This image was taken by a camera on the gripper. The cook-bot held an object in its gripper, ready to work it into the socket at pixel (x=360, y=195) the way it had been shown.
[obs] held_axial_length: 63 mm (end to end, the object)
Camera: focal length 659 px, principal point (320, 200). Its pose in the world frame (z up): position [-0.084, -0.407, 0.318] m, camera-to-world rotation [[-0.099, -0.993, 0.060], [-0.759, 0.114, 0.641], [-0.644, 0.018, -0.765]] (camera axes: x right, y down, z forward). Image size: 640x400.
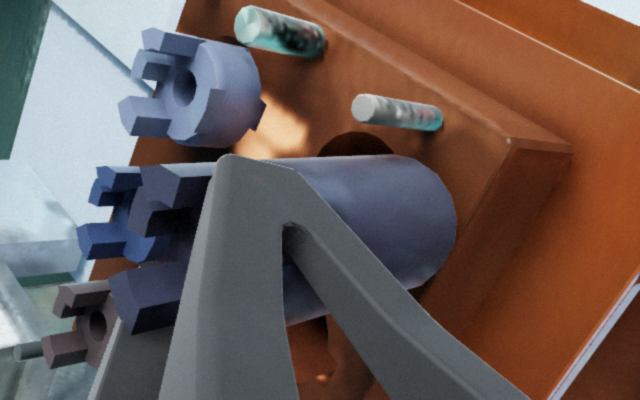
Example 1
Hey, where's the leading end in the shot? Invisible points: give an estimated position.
(401, 222)
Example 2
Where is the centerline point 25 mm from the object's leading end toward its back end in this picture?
(325, 235)
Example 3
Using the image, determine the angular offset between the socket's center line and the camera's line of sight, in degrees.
36.6°
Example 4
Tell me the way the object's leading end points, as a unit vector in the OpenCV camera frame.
[0.67, -0.07, 0.74]
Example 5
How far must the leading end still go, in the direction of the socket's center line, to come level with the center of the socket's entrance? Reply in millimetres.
6 mm
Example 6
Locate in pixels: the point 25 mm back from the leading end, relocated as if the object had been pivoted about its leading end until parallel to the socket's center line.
(328, 228)
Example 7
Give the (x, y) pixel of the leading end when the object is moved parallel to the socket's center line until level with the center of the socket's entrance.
(415, 221)
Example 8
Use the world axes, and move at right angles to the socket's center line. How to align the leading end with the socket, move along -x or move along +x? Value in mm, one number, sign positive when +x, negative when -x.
8
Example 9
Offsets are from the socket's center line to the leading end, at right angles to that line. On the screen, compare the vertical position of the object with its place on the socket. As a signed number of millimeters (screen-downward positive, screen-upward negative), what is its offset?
+7 mm
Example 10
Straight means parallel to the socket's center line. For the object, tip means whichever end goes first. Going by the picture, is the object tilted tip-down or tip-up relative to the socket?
tip-up
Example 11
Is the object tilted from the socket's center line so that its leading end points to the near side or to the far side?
Near side
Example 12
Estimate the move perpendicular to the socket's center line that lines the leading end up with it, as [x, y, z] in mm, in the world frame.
[7.7, 14.6, 0.0]
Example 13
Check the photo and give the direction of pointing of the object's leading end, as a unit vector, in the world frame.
[0.05, -0.04, -1.00]
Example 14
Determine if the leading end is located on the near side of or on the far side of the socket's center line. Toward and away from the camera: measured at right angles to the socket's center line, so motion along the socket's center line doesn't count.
Near side
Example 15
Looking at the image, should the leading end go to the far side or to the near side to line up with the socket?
Far side
